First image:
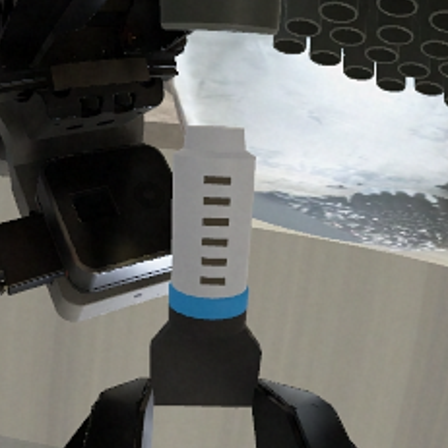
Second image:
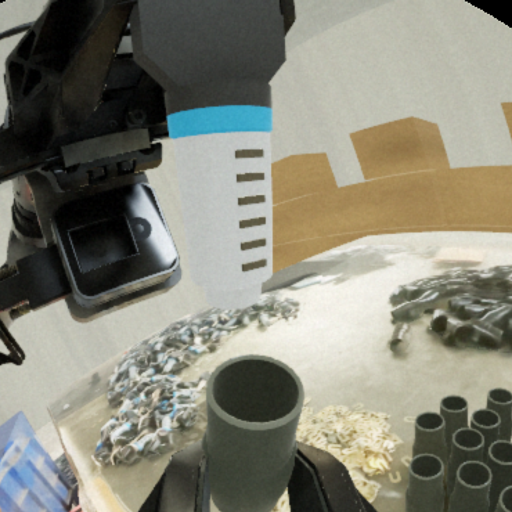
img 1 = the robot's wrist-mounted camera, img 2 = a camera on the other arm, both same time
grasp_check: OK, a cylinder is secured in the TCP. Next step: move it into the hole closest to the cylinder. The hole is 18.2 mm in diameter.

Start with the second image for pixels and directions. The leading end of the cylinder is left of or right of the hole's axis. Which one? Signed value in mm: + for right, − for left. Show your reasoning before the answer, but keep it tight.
Leading end at [233, 297], hole at [256, 386]
Gap along the axis ≈ 17.6 mm
Pushed straight in, it lands at [231, 364]
Its miss has a component of 26.2 px left
Scale that way ≈ 4.66 px/mm
Offset = 26.2 / 4.66 = 5.6 mm
Answer: -5.6
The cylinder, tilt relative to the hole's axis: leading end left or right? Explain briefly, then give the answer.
Leading end at [233, 297]
30 mm back along its center line: [221, 134]
If it were straight, that would be at [238, 134]
The difference has a component of 19.4 px left
At about 6.86 px/mm, that's 19.4 / 6.86 = 2.8 mm
Its rear end leans asin(2.8 / 30) = 5° that way, so its leading end points right
Answer: Right
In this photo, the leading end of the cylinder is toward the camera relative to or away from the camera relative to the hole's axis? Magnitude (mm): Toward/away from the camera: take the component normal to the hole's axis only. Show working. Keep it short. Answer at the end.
The second image: leading end at [233, 297], hole at [256, 386]
The first image: leading end at [215, 126], hole at [219, 30]
Let g be the gap along the axis, d the offset away from the second image's camera, and s the offset to the right in the second image
s ≈ -5.6 mm
In the second image it looks 16.2 mm out along the axis: 0.68 g + 0.73 d + 0.04 s = 16.2
In the first image it looks 17.5 mm out along the axis: 1.0 g - 0.01 d + 0.01 s = 17.5
Solving: g = 17.6 mm, d = 6.1 mm
Answer: 6.1 mm away
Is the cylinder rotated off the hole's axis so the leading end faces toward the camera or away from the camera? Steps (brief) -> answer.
If it were straight, the cylinder would be seen about 57° from end-on
It's seen about 65° from end-on
Its rear end leans 65 - 57 = 8° away from the camera, so its leading end points toward the camera
Answer: Toward
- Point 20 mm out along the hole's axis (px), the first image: [216, 130]
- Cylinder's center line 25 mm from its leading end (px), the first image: [210, 259]
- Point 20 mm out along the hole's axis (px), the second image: [264, 307]
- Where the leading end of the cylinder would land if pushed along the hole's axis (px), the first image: [218, 29]
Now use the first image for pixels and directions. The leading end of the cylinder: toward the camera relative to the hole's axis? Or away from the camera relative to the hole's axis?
Toward
